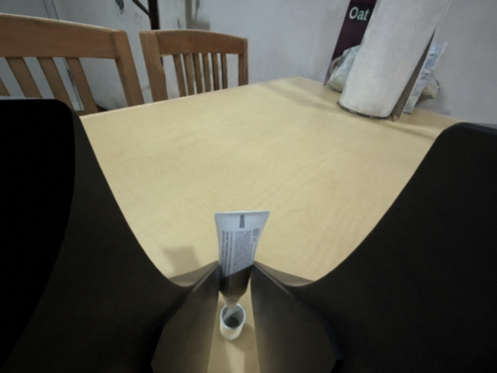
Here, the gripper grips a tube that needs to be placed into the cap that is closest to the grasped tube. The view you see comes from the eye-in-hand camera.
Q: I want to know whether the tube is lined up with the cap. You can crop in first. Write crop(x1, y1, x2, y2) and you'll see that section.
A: crop(170, 270, 270, 370)
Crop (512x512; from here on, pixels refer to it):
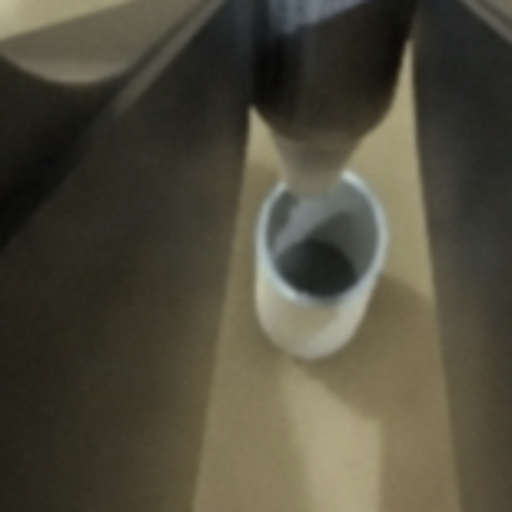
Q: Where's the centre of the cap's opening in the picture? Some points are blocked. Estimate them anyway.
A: [322, 233]
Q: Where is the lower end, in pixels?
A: [311, 174]
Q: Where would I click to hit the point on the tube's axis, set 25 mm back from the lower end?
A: [331, 18]
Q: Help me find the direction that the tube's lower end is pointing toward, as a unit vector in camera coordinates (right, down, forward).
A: [-0.12, 0.88, 0.46]
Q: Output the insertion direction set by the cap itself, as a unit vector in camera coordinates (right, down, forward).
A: [-0.13, 0.78, 0.61]
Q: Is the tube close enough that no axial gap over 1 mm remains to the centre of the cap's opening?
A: No
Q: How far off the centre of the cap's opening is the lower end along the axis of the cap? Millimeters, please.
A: 9.0 mm
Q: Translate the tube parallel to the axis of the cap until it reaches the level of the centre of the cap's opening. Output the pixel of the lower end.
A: [304, 208]
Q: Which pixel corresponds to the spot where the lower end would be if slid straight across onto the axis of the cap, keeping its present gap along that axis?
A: [329, 199]
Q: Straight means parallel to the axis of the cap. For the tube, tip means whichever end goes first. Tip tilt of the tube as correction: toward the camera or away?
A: As correction, the tip should be tilted 10° away from the camera.
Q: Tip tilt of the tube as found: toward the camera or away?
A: As found, the tip is tilted 10° toward the camera.
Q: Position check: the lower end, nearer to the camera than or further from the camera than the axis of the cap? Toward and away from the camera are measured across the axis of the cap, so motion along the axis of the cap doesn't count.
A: Further
